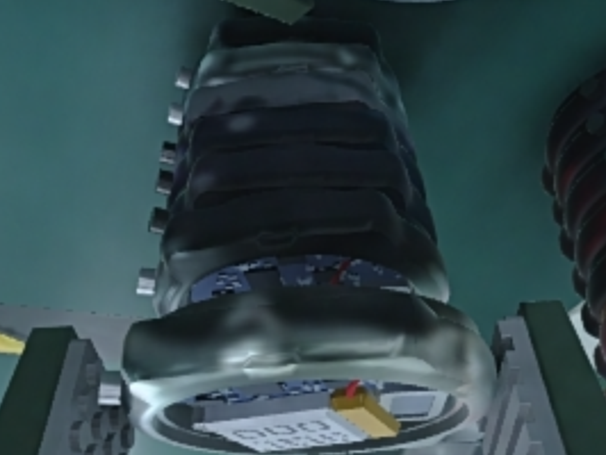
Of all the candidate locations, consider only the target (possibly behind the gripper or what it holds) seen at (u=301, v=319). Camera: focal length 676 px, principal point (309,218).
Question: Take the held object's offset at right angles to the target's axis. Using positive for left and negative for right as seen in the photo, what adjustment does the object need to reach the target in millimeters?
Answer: +0.9 mm

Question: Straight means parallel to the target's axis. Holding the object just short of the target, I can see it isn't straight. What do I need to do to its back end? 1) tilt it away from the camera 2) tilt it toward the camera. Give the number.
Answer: 2

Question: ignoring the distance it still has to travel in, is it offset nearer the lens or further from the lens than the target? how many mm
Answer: nearer the lens, 13.7 mm

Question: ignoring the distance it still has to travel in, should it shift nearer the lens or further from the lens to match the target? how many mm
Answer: further from the lens, 13.7 mm
